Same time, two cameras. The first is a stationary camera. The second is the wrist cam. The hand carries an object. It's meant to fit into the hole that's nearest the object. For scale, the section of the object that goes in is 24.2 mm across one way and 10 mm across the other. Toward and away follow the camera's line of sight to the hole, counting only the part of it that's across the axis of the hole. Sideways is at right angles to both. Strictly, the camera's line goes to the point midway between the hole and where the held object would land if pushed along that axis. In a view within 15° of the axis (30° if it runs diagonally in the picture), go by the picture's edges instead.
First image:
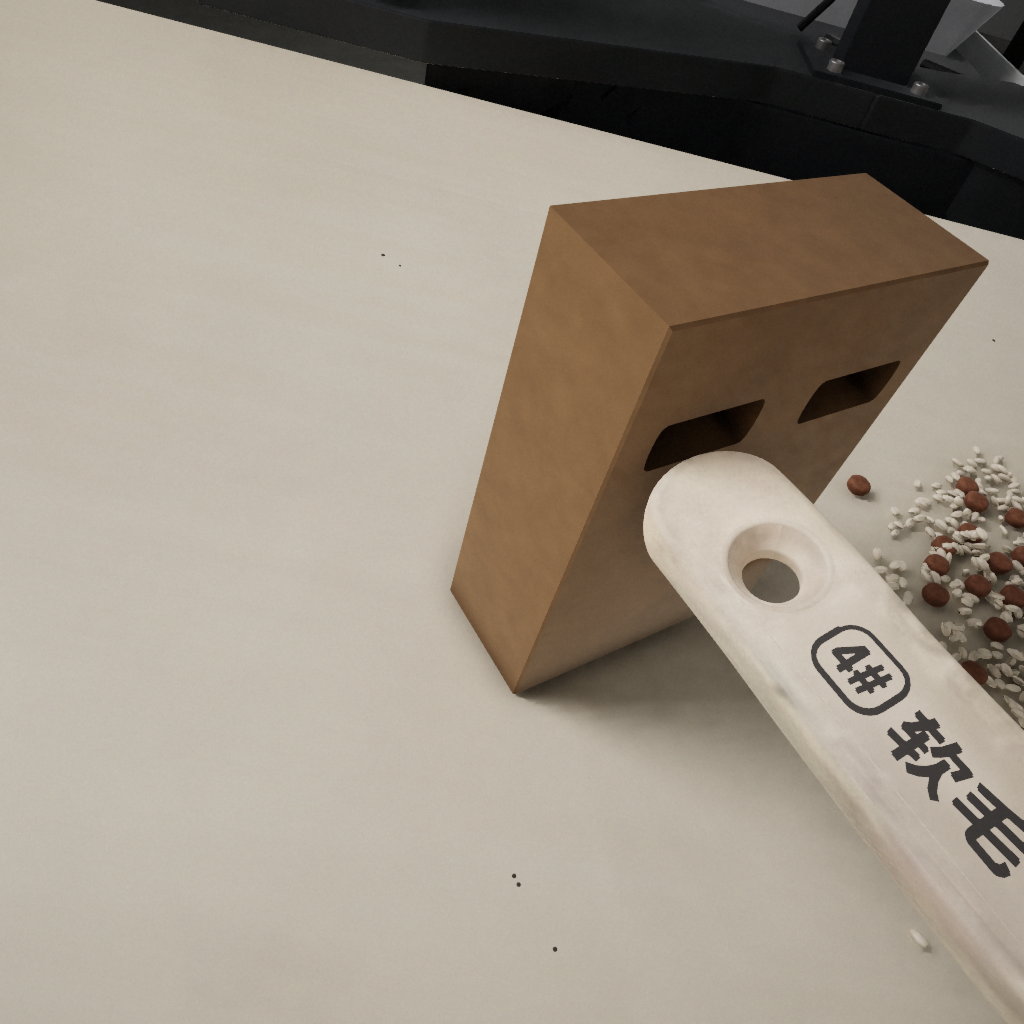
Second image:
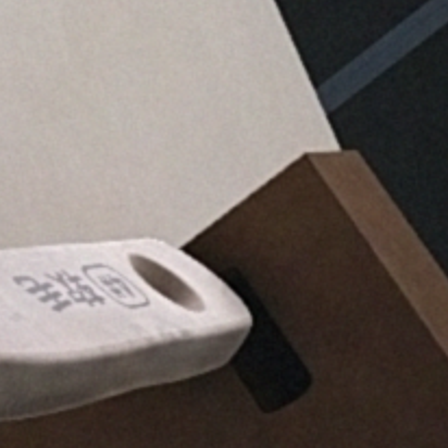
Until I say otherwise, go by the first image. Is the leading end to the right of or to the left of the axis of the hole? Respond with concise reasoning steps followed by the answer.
Leading end at (678, 473), hole at (705, 435)
Gap along the axis ≈ 5.2 mm
Pushed straight in, it lands at (660, 452)
Its miss has a component of 45.2 px left
Scale that way ≈ 6.0 px/mm
Offset = 45.2 / 6.0 = 7.5 mm
Answer: left

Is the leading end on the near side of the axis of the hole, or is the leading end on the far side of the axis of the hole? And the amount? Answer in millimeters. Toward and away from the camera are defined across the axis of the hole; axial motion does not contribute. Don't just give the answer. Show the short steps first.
The first image: leading end at (678, 473), hole at (705, 435)
The second image: leading end at (202, 298), hole at (250, 340)
Let g be the gap along the axis, d the offset away from the first image's camera, and s the offset to the right in the first image
s ≈ -7.5 mm
In the first image it looks 1.9 mm out along the axis: 0.9 g + 0.43 d + 0.01 s = 1.9
In the second image it looks -9.1 mm across the axis (down is positive): 0.89 d + 0.45 s = -9.1
Solving: g = 5.3 mm, d = -6.4 mm
Answer: near side, 6.4 mm

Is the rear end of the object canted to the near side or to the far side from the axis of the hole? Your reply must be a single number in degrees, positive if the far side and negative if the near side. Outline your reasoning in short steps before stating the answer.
If it were straight, the object would be seen about 66° from end-on
It's seen about 64° from end-on
Its rear end leans 66 - 64 = 2° to the near side, so its leading end points to the far side
Answer: -2

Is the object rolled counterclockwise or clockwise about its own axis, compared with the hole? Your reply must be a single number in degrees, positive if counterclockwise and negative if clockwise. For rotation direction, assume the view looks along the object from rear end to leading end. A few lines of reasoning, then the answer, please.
Across its leading end, its midline runs from (647, 490) to (709, 457)
Matched to the hole, that would run from (649, 482) to (706, 465)
So it's rolled about 17° counterclockwise
Answer: +17
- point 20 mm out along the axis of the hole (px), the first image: (782, 518)
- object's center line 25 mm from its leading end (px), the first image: (778, 588)
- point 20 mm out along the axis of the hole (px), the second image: (209, 353)
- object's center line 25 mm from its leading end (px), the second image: (145, 309)
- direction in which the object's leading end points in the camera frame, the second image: [0.40, -0.03, 0.92]
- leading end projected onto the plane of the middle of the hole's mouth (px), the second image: (213, 295)

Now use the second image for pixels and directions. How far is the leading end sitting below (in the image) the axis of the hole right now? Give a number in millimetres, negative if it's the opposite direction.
-9.0
